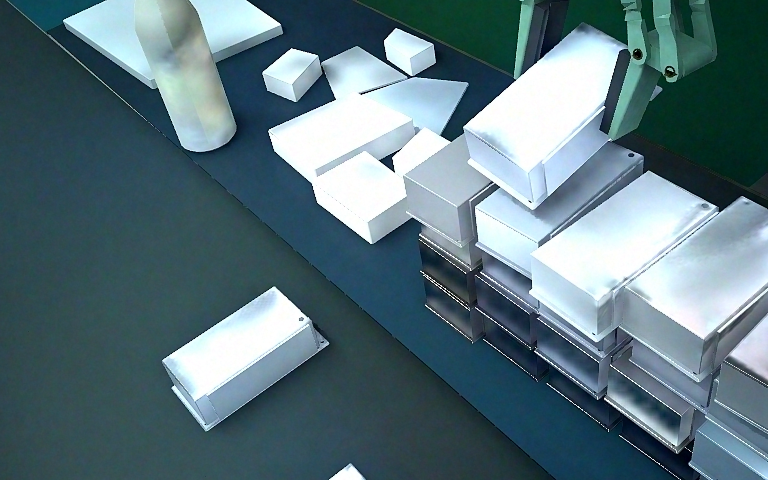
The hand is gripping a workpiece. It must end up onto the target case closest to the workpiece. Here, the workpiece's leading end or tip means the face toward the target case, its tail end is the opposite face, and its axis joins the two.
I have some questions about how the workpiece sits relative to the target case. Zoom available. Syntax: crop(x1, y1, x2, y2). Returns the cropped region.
crop(390, 0, 660, 270)
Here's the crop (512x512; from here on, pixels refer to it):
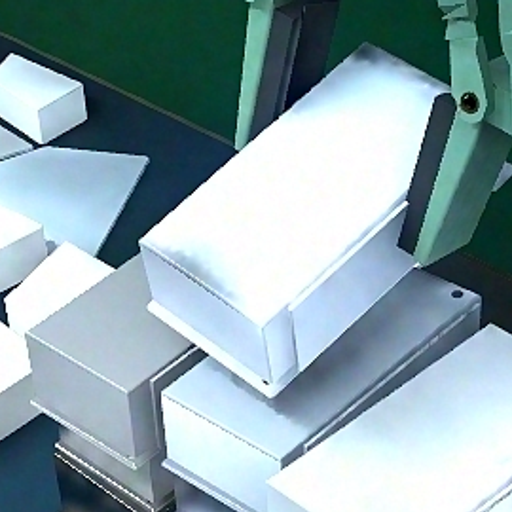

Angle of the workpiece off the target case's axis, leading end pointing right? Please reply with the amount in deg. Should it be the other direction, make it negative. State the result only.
+3

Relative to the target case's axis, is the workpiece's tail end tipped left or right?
Left

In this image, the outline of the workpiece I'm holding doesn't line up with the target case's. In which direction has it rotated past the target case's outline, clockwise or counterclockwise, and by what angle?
Clockwise, 3°.

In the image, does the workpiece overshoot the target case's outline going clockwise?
Yes.

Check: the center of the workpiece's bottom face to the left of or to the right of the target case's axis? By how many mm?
Right, 1.7 mm

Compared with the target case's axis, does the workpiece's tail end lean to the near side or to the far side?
Near side

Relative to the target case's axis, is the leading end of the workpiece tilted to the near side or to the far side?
Far side

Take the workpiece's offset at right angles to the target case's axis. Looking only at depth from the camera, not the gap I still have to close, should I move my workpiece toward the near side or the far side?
Toward the near side.

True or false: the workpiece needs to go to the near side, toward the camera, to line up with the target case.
True

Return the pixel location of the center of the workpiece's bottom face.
x=330, y=239

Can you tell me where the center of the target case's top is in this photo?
x=326, y=343

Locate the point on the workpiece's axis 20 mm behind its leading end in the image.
x=327, y=197

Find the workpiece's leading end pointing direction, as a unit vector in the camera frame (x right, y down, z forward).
[0.24, 0.52, 0.82]

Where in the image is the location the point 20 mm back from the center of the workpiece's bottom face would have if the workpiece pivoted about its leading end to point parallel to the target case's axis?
x=330, y=185

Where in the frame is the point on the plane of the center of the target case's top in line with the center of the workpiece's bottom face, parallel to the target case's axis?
x=331, y=329
